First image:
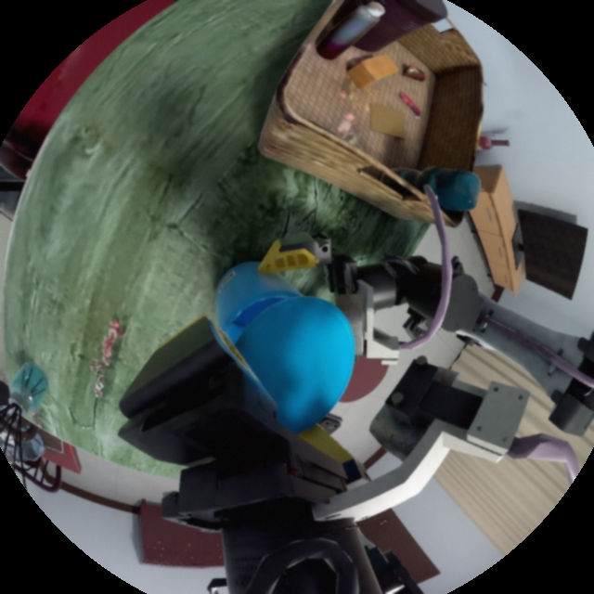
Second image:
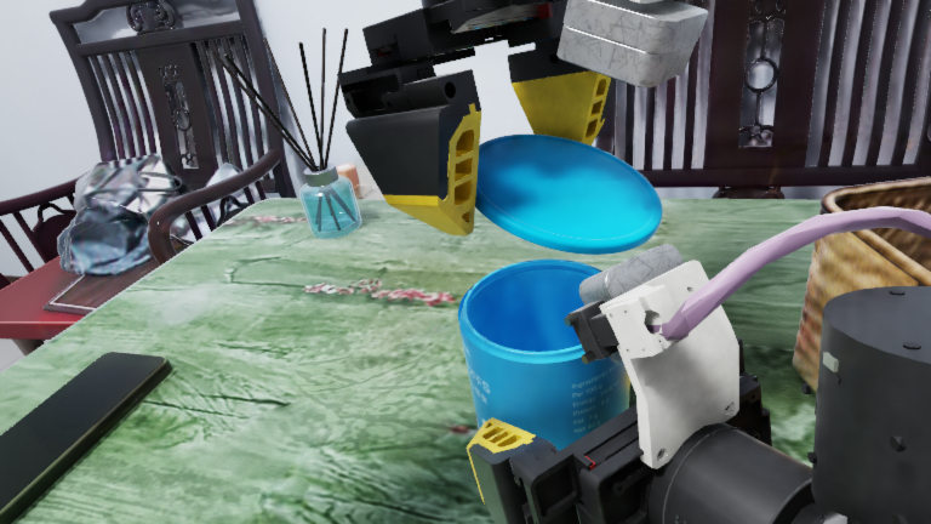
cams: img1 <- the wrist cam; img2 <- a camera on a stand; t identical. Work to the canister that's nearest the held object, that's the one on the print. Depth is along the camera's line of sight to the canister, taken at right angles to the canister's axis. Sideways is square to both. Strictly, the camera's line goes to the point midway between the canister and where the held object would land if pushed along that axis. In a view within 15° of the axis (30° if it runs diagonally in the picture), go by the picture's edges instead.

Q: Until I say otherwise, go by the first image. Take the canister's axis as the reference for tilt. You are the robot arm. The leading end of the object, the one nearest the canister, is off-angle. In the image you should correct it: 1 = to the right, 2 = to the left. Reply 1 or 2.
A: 1
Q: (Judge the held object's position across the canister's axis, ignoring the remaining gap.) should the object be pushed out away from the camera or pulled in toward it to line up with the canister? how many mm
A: pushed out away from the camera, 14.0 mm
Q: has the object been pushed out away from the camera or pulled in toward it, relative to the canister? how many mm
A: pulled in toward the camera, 14.0 mm
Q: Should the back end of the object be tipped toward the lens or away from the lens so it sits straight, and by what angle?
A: Away from the lens, 6°
